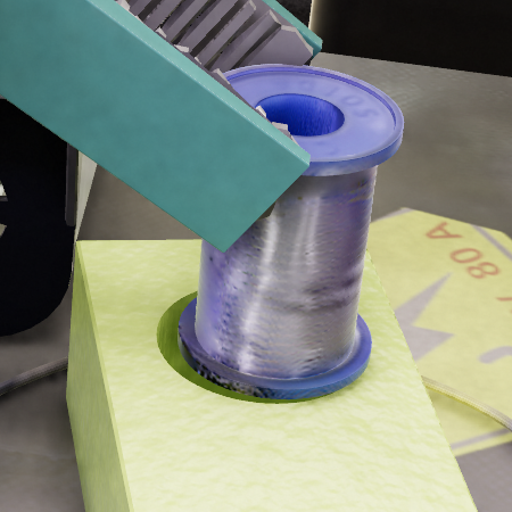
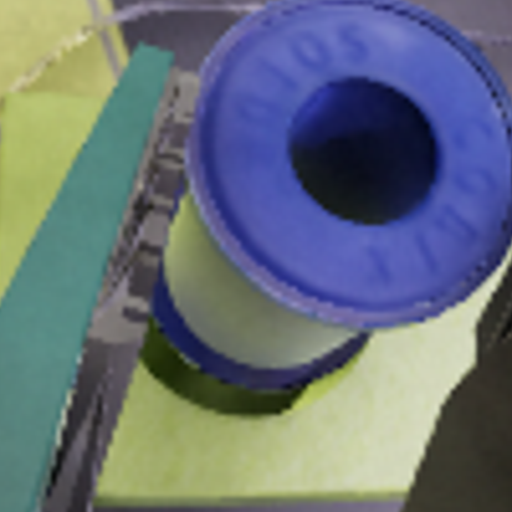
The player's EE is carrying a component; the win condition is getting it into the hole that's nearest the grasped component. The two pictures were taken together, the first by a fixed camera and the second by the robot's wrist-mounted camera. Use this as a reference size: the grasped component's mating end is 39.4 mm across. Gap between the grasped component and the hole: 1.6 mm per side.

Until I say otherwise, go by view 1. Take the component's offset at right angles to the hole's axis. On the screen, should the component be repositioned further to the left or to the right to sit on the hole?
It should be repositioned further to the left.
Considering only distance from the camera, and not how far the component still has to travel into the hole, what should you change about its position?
Move it farther from the camera
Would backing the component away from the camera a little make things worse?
No
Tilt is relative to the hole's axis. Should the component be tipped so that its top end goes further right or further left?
right
